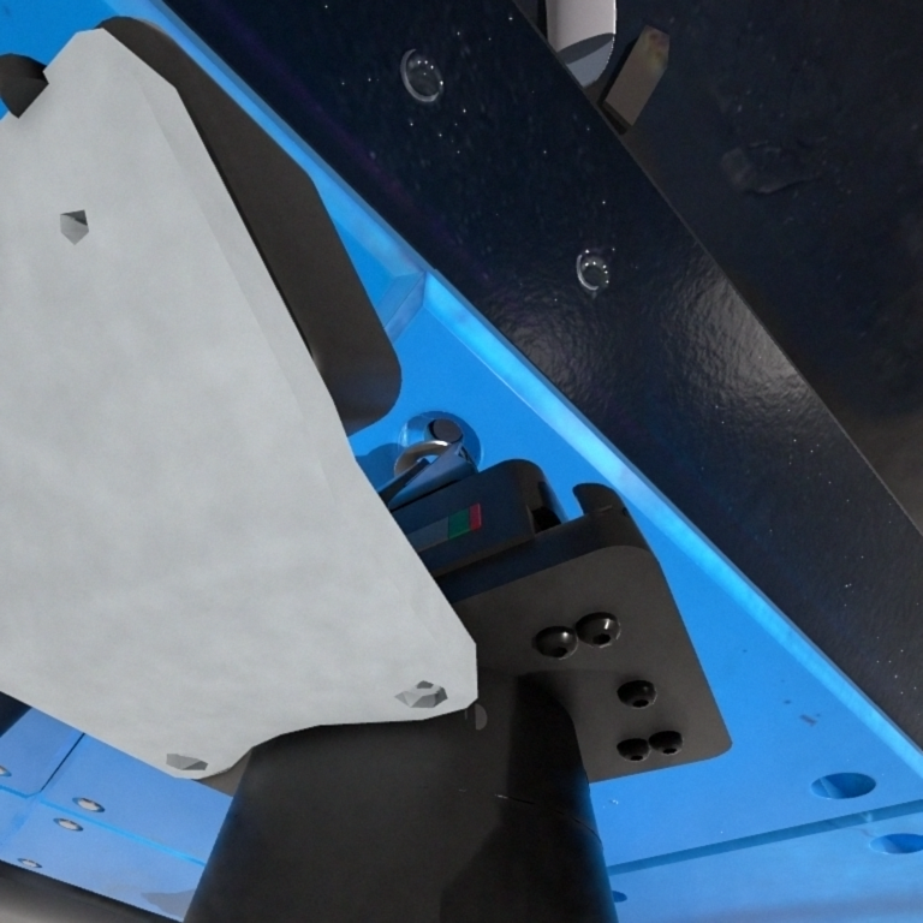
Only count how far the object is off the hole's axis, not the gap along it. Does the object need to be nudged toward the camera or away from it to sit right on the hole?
Away from it
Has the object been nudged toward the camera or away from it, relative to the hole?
Toward it
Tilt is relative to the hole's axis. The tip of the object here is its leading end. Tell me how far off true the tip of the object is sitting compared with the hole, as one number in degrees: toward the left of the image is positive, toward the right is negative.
17°
